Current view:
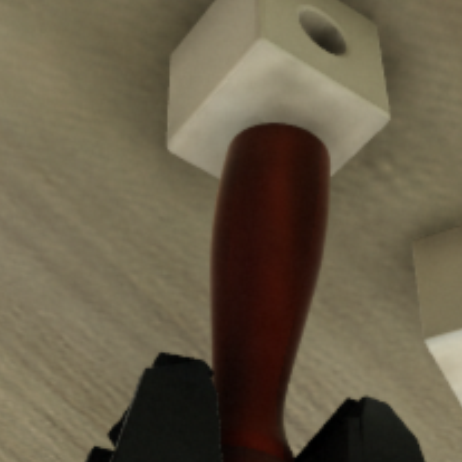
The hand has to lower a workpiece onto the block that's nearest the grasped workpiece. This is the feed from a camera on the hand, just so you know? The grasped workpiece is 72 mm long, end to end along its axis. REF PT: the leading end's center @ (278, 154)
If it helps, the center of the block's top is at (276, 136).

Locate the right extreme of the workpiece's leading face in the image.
(331, 157)
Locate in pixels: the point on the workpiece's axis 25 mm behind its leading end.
(263, 273)
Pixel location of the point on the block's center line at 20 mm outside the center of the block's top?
(276, 213)
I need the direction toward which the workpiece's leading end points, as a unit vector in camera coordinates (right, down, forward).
[0.16, -0.82, 0.54]
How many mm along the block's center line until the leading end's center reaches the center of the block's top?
5 mm
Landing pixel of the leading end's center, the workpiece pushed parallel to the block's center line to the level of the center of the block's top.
(278, 137)
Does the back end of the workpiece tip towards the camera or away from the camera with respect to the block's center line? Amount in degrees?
10.6° away
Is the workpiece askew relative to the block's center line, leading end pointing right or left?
Right
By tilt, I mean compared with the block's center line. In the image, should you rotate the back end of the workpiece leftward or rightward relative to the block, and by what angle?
Rightward, 5.9°
